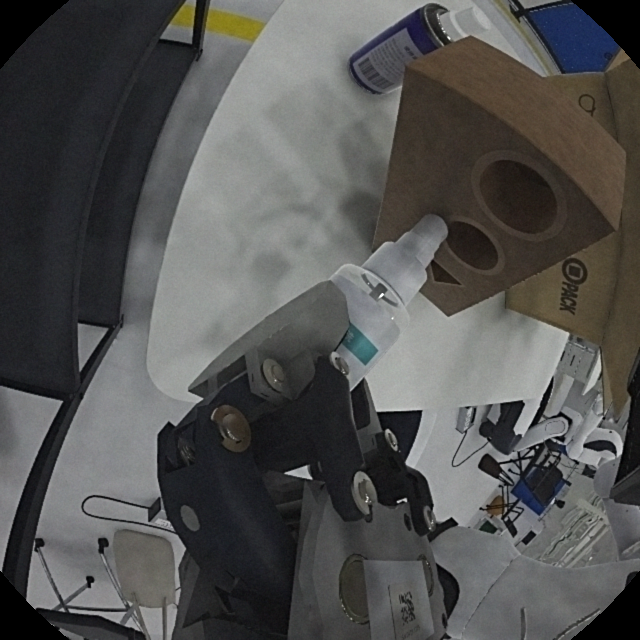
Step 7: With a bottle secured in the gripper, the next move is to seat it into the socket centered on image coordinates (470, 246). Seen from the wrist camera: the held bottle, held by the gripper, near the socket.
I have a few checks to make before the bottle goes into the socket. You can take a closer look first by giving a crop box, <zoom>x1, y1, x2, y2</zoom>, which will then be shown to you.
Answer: <zoom>330, 140, 570, 380</zoom>
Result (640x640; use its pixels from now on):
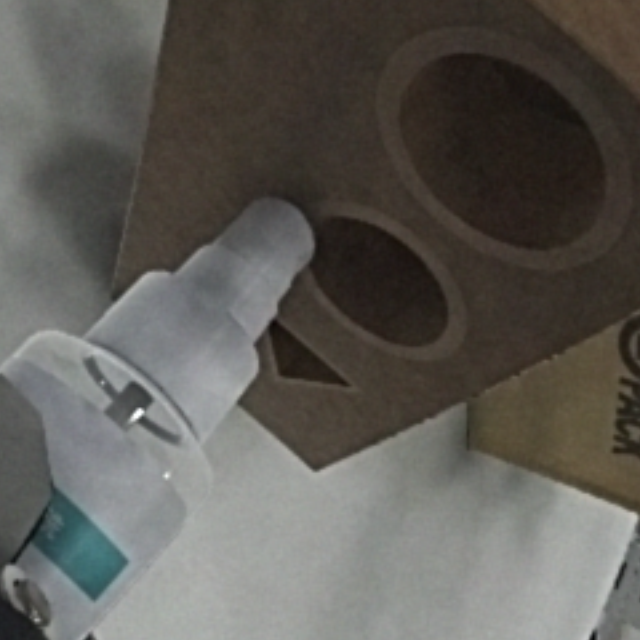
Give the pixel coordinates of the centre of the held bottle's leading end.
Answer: (285, 225)
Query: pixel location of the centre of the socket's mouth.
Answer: (374, 284)
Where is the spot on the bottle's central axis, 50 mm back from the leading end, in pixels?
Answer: (115, 420)
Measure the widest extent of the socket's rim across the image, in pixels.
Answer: 171 px
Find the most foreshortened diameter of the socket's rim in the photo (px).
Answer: 93 px
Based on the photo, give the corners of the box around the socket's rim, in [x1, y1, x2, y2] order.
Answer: [304, 216, 448, 347]
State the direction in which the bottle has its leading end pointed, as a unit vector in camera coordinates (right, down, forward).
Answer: [0.68, -0.74, 0.05]
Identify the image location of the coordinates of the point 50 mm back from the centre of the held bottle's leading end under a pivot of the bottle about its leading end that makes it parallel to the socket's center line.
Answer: (118, 423)
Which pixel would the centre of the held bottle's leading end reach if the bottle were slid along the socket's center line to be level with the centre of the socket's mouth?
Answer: (291, 218)
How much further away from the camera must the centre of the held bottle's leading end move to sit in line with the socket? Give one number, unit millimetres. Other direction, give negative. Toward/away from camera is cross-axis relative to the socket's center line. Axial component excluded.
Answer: -0.4
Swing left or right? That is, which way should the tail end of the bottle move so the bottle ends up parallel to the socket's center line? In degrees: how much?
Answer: Right, 1°
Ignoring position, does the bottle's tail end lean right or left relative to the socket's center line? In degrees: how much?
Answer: Left, 1°
